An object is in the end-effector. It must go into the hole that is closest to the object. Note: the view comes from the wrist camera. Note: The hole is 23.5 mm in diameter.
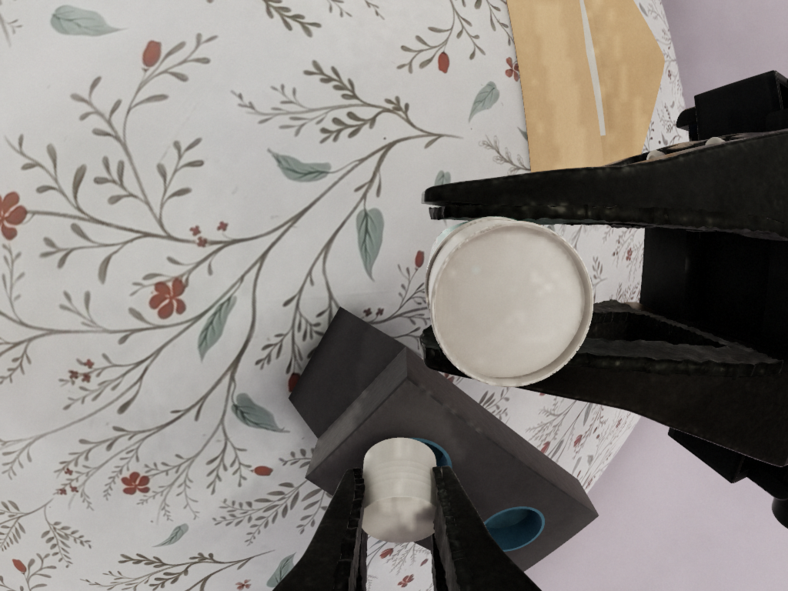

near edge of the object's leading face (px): [399, 437]
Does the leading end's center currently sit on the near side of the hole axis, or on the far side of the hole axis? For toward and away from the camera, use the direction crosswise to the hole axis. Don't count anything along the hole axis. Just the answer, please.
near side
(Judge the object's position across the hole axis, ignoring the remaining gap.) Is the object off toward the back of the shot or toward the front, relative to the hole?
Toward the front
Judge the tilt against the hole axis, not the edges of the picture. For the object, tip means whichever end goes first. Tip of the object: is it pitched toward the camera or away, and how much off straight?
Toward, 7°
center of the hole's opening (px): [411, 470]
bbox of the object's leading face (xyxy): [363, 437, 435, 486]
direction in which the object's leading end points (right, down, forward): [0.00, -0.35, 0.94]
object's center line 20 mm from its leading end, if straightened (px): [399, 514]
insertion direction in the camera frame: [0.02, -0.23, 0.97]
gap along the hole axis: 11.4 mm
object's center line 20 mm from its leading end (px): [400, 520]
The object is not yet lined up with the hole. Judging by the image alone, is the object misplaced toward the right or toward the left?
Toward the left
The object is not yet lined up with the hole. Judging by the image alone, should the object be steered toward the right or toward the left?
Toward the right
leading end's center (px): [399, 463]
